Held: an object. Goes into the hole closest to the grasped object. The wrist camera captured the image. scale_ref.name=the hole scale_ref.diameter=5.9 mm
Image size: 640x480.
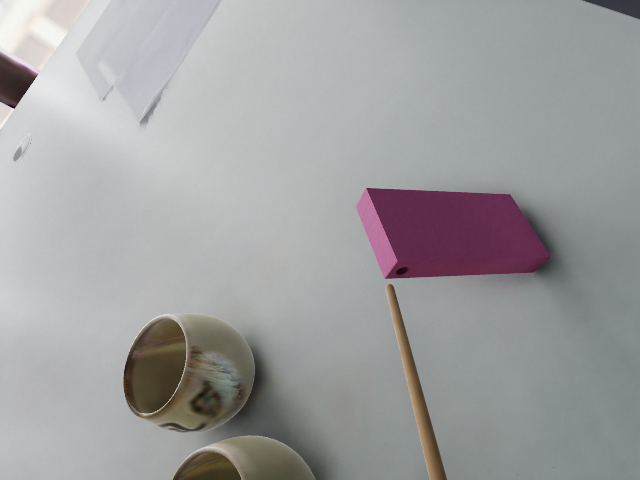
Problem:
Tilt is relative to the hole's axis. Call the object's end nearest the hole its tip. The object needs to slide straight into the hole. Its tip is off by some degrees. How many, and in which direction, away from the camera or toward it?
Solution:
16 degrees, away from the camera.

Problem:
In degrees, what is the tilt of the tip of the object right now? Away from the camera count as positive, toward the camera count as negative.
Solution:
+16°

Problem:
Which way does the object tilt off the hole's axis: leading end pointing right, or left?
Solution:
right
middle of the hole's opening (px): (402,270)
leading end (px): (388,285)
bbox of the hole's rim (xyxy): [395, 267, 408, 274]
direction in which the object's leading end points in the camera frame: [-0.08, -0.65, 0.75]
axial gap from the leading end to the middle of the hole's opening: 5 mm
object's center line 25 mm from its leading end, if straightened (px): (409,337)
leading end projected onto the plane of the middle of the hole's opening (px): (385,276)
